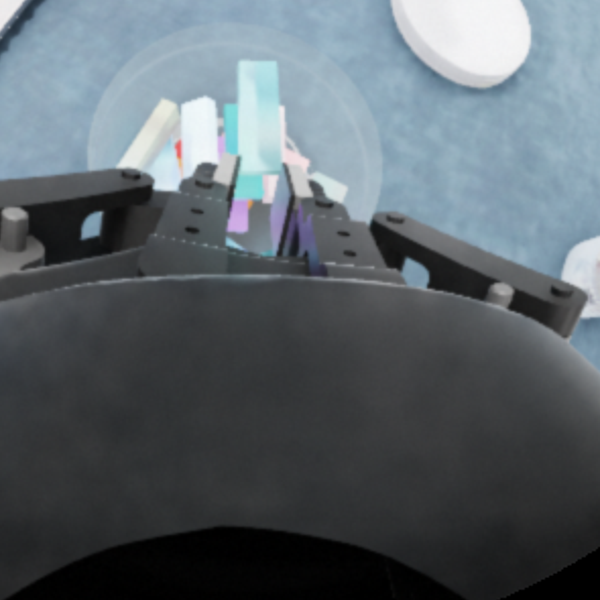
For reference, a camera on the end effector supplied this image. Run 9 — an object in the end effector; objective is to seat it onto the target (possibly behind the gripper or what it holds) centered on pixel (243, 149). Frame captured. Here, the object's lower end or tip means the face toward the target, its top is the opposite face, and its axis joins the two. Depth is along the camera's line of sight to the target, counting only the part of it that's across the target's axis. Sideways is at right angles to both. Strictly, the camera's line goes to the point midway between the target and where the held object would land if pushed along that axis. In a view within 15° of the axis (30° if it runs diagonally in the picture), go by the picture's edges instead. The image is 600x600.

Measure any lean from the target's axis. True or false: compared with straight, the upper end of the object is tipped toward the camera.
True

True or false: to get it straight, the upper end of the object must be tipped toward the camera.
False

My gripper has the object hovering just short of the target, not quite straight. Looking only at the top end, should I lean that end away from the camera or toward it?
Away from the camera.

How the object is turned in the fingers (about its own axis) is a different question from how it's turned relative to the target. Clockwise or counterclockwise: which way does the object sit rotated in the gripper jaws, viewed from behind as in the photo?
Counterclockwise

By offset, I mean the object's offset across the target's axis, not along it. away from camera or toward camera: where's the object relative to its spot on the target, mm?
away from camera, 2.3 mm

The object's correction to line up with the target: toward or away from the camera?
Toward
